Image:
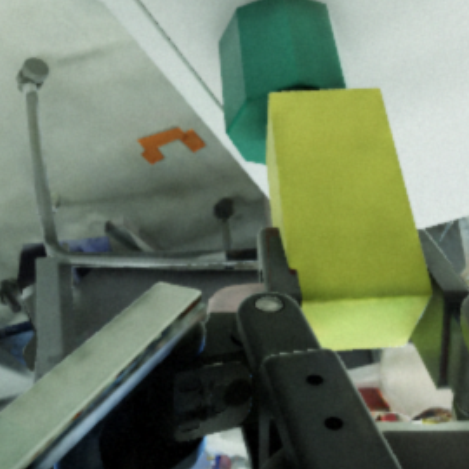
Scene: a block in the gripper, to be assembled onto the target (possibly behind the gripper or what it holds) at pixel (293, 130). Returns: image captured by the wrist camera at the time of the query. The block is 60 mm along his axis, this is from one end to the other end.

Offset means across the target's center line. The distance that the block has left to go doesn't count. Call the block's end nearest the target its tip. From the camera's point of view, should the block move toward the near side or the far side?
Toward the far side.
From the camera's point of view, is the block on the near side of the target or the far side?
The near side.
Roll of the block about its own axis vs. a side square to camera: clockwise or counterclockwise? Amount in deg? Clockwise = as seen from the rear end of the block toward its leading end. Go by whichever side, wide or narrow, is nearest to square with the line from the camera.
12 degrees clockwise
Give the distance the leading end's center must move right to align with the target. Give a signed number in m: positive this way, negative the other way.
-0.008
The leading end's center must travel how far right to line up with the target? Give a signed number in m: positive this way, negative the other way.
-0.008
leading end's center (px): (319, 124)
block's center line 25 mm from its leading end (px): (332, 198)
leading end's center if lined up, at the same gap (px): (295, 141)
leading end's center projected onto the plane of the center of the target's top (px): (317, 113)
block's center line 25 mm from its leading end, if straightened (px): (333, 198)
